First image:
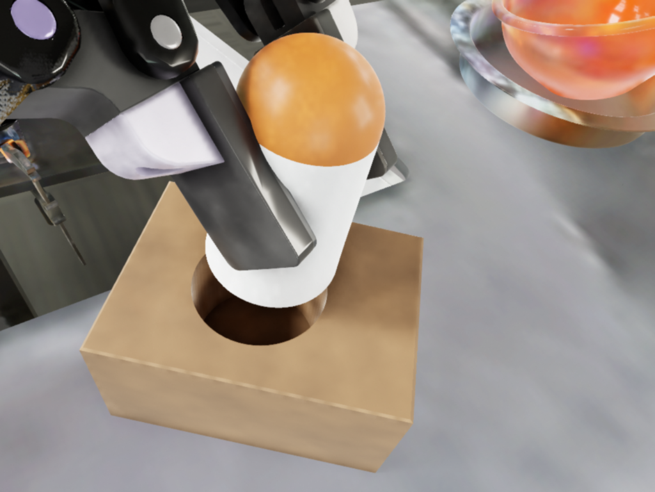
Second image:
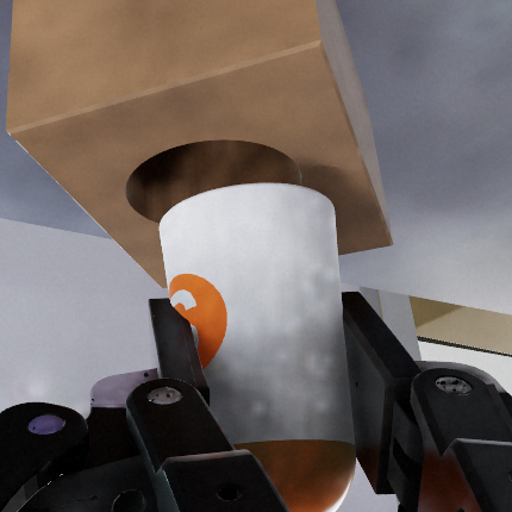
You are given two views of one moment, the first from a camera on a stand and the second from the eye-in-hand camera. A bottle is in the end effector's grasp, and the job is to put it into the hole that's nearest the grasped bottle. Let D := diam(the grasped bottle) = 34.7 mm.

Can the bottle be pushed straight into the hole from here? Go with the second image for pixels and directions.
No. Swing the bottle's tail end 6° closer to the camera, pivoting on its leading end. Move the bottle 6 mm left. Then slide it straight in.
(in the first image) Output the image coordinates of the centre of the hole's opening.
(260,284)
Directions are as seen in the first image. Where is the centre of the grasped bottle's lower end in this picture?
(272,251)
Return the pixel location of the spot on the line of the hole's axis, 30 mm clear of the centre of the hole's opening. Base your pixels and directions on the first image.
(266,208)
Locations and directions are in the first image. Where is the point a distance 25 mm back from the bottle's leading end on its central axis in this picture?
(290,186)
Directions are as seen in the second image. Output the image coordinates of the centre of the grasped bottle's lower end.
(245,219)
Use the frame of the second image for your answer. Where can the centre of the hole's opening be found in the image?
(212,189)
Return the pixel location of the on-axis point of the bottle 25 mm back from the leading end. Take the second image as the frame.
(258,339)
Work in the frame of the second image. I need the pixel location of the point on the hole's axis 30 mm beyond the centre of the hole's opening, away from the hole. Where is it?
(222,324)
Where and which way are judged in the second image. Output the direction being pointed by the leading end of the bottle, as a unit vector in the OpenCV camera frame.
[-0.03, -0.92, 0.38]
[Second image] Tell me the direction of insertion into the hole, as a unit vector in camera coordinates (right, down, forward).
[0.00, -0.89, 0.46]
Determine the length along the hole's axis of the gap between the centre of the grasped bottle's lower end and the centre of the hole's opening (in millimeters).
8
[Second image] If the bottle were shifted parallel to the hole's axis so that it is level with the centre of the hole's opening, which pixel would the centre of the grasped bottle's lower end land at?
(241,185)
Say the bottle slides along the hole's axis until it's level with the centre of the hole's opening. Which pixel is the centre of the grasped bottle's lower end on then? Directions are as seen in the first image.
(270,268)
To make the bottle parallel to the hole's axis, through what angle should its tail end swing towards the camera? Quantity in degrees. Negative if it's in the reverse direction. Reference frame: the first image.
-1
